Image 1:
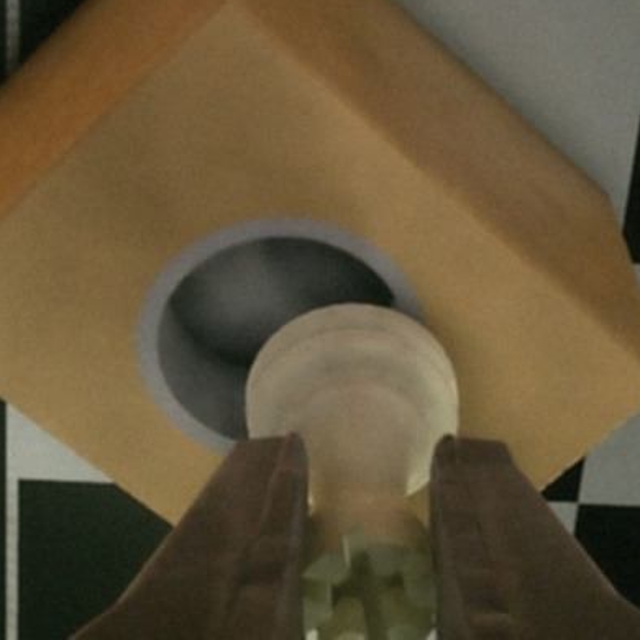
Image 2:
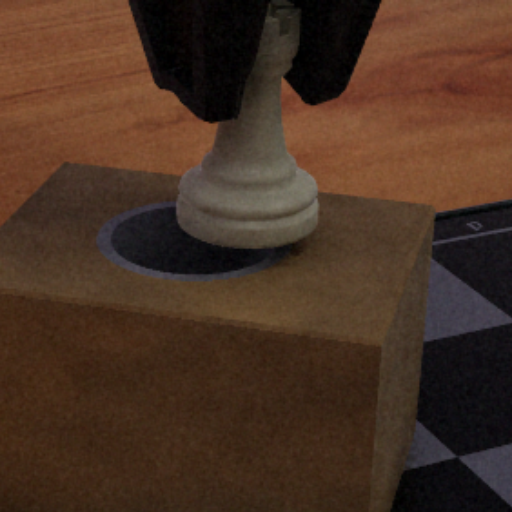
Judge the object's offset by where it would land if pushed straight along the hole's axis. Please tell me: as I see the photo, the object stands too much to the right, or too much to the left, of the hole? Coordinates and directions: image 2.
Too much to the right
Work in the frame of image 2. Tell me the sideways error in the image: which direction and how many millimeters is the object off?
Right, 7 mm
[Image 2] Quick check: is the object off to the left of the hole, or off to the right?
It's off to the right.
